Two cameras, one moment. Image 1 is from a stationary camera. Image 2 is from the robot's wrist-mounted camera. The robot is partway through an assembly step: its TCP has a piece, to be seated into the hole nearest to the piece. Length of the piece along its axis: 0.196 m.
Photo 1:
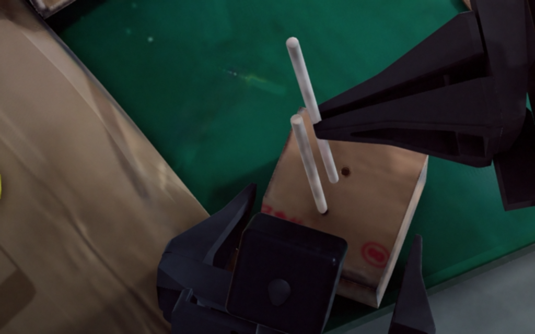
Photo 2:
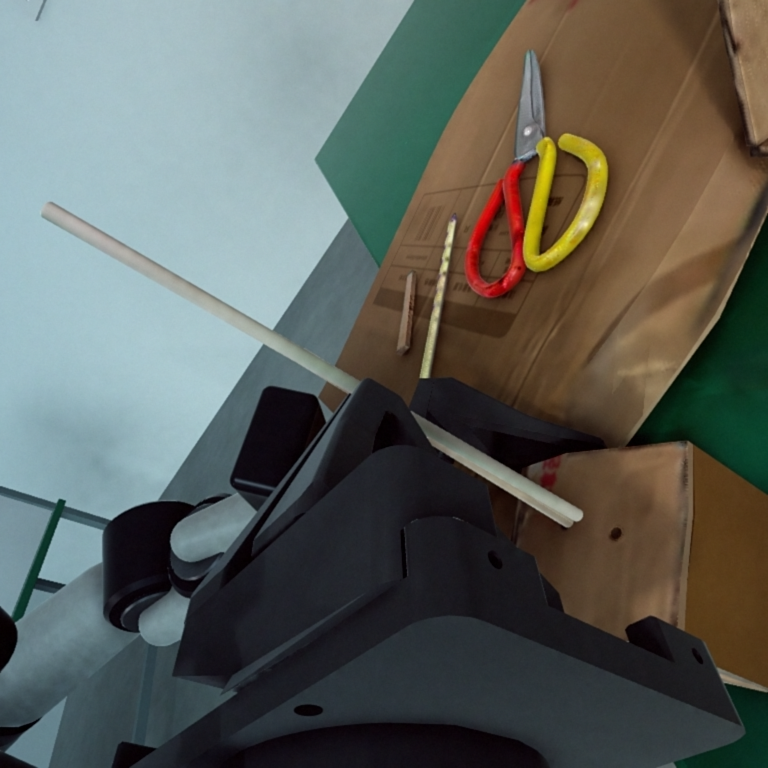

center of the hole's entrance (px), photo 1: (345, 171)
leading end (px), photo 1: (333, 179)
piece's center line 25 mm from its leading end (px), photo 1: (330, 166)
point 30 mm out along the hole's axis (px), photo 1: (345, 155)
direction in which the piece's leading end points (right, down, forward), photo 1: [0.13, 0.25, 0.96]
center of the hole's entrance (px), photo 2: (616, 533)
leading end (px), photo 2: (578, 516)
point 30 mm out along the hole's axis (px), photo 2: (564, 507)
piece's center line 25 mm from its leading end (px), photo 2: (533, 490)
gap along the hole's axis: 11.2 mm
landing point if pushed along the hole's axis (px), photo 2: (597, 525)
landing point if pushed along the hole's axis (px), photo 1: (334, 184)

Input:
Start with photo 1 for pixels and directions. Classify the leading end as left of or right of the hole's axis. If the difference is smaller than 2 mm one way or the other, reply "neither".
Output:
left

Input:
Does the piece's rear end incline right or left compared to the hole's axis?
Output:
left

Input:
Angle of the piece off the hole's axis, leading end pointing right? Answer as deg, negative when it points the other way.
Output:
4

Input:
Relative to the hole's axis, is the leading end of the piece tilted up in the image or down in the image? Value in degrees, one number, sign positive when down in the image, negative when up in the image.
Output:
-1

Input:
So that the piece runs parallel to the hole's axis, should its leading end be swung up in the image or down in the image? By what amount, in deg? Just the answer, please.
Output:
1° down

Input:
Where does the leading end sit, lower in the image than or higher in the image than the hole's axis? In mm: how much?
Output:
6.9 mm lower

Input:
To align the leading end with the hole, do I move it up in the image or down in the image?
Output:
up
